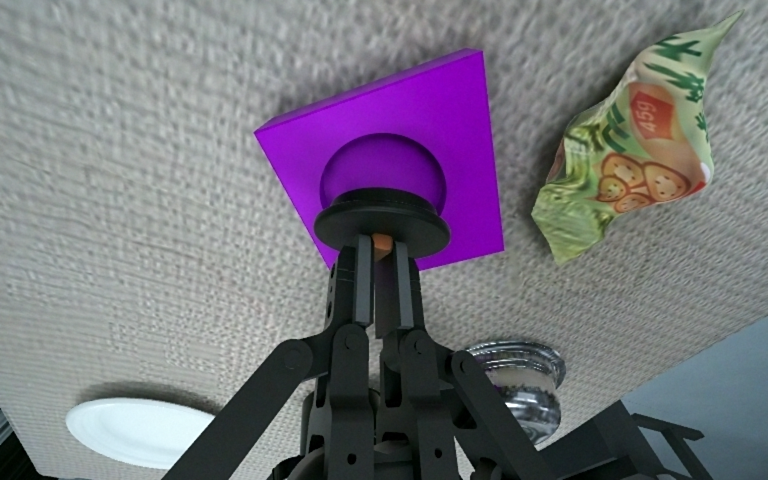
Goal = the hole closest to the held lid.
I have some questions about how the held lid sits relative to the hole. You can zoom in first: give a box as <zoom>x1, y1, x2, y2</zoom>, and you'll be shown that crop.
<zoom>250, 90, 470, 310</zoom>
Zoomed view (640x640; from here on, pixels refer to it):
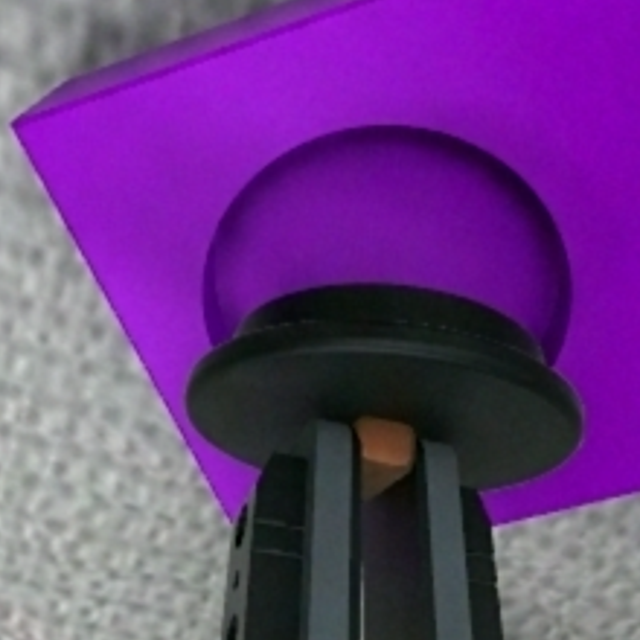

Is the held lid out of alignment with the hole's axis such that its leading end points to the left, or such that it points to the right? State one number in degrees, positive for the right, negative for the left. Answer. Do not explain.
4.2

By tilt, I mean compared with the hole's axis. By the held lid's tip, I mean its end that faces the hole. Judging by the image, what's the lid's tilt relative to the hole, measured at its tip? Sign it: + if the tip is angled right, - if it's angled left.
4.2°

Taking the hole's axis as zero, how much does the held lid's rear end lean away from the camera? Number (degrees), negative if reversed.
34.1

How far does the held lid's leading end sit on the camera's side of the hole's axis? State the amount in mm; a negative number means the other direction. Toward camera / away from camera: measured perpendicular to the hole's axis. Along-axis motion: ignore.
-1

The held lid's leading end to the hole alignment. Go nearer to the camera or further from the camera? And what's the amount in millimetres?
Nearer, 1 mm
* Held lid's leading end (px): (388, 363)
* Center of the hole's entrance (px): (387, 313)
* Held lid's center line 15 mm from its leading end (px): (381, 453)
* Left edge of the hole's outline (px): (203, 313)
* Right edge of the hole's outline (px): (570, 313)
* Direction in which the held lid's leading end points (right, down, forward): [0.07, -0.93, 0.36]
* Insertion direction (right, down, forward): [0.00, -0.57, 0.82]
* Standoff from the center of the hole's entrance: 15 mm
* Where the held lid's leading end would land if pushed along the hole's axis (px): (388, 317)
